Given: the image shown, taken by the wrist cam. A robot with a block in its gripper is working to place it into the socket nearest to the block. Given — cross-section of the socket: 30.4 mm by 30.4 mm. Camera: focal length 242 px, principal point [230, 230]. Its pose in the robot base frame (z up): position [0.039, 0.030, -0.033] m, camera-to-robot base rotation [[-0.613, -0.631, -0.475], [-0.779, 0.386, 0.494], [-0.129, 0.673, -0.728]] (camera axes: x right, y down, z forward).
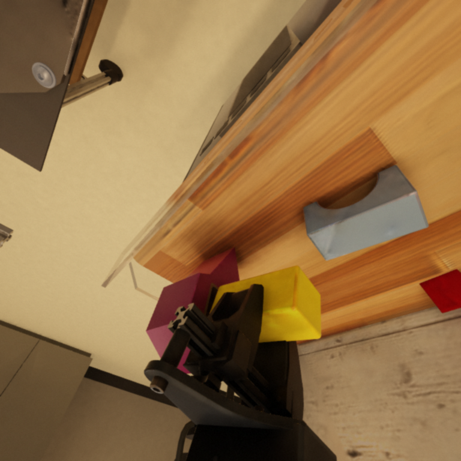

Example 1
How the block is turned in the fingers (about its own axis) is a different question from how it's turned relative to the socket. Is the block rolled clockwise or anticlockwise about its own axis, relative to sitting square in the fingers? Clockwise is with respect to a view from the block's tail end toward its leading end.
anticlockwise
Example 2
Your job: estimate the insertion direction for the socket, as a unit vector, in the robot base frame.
[0.00, 1.00, 0.00]
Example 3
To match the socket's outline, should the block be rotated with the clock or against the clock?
against
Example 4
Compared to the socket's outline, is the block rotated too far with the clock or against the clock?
with
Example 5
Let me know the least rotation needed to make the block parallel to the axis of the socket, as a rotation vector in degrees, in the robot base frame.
[5, 0, 0]
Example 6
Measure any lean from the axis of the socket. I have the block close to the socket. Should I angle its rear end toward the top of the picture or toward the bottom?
Top
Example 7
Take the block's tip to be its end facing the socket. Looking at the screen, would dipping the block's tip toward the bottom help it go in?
Yes
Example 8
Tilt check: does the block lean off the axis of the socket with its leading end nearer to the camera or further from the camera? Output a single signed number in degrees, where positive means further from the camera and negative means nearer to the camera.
3
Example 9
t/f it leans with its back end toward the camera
true
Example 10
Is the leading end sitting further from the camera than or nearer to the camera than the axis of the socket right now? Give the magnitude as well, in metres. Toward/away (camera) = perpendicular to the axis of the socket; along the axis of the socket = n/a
0.000 m
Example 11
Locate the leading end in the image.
[225, 315]
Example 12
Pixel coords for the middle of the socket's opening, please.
[222, 316]
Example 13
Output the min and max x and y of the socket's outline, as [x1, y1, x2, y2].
[203, 285, 238, 348]
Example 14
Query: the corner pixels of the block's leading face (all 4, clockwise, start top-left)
[218, 285], [242, 308], [232, 346], [204, 323]
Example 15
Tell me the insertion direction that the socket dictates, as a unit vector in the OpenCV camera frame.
[-0.78, 0.39, 0.49]
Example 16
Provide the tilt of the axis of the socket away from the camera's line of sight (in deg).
52
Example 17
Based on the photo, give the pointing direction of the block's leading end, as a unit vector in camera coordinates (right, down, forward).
[-0.76, 0.33, 0.56]
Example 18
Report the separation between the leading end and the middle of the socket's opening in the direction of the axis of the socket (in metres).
0.002
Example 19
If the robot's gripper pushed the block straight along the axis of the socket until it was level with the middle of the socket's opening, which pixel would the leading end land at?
[222, 315]
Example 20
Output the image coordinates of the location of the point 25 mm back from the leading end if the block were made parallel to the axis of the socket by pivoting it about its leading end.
[256, 306]
